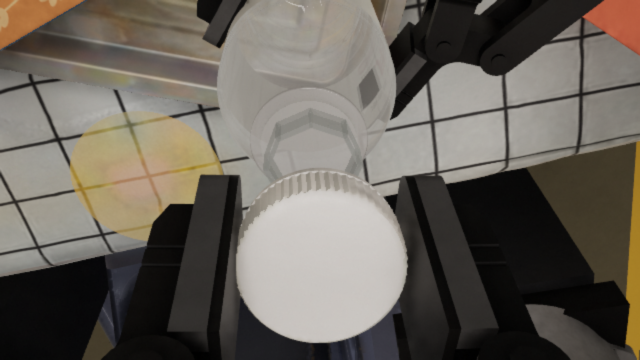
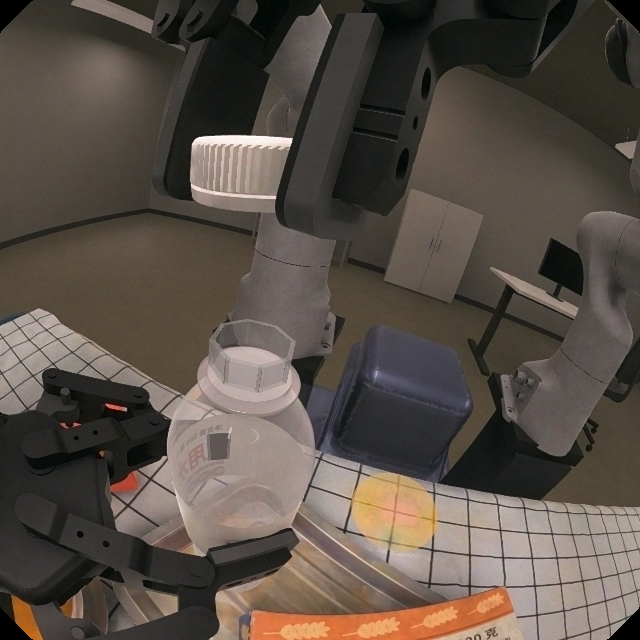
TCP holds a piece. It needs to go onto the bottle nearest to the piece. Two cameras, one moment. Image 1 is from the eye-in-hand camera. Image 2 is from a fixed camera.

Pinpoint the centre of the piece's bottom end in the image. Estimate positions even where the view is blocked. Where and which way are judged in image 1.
(318, 241)
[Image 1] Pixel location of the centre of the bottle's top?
(313, 167)
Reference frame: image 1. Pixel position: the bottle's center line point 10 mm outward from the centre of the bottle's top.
(314, 188)
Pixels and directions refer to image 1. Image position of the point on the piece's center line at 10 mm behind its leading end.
(321, 266)
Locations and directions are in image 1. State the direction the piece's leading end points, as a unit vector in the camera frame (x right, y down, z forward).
[-0.05, -0.35, 0.94]
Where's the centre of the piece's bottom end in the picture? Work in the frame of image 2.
(261, 194)
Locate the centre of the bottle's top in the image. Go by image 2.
(253, 340)
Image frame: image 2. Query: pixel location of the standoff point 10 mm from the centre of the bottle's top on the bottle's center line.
(258, 308)
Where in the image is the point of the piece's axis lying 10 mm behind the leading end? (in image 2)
(265, 147)
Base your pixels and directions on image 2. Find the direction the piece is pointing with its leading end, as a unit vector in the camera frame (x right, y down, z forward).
[-0.14, 0.80, 0.58]
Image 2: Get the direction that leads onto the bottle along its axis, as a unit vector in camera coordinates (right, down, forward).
[-0.23, 0.87, 0.44]
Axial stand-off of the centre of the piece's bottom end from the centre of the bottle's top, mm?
39.1 mm
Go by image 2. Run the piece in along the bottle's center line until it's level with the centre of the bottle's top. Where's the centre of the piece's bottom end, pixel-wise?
(237, 349)
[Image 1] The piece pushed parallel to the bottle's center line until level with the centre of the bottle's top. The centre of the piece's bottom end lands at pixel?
(313, 143)
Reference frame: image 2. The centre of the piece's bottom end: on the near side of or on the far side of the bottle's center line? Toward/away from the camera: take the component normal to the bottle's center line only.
Near side
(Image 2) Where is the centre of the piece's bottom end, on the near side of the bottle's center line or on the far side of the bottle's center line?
Near side
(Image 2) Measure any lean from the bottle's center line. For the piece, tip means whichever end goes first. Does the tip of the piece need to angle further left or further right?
Further left
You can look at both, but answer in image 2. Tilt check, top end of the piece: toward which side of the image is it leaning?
Left
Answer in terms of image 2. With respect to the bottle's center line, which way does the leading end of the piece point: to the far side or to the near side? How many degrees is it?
Far side, 8 degrees
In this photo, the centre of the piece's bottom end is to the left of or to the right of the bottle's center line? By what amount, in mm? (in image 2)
Left, 3.8 mm
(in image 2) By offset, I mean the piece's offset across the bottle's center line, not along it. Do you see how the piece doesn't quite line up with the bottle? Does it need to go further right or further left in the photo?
It needs to go further right.
